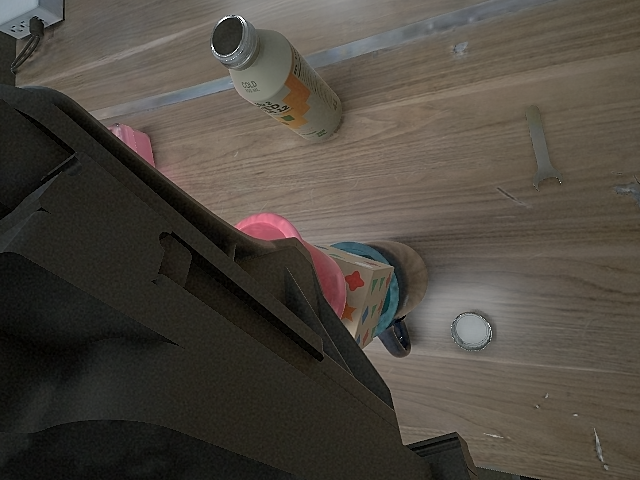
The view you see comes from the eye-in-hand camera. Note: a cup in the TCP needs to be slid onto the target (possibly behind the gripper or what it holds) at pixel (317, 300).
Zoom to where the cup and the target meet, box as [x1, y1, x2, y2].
[180, 170, 440, 430]
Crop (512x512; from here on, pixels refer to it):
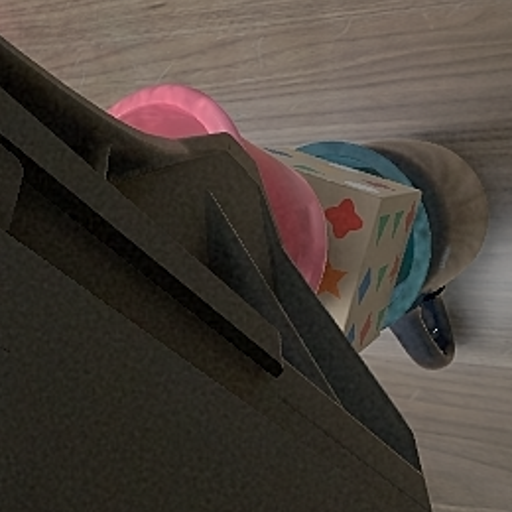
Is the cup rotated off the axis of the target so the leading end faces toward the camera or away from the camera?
Toward
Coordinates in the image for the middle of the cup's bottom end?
(252, 251)
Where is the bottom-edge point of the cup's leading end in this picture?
(259, 346)
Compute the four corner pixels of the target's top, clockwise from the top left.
(216, 142), (383, 197), (329, 381), (171, 309)
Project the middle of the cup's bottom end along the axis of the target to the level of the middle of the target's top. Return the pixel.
(273, 245)
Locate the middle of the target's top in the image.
(270, 257)
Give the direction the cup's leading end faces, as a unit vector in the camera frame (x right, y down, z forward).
[0.61, 0.27, 0.74]
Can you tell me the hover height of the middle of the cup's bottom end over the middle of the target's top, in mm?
15.0 mm
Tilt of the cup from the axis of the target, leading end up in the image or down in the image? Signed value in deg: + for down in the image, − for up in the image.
+18
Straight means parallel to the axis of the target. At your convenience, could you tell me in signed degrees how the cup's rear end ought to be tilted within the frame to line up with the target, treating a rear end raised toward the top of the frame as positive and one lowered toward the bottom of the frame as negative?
-18°
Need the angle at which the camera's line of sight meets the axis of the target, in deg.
25 deg
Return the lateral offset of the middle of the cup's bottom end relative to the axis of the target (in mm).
3.6 mm
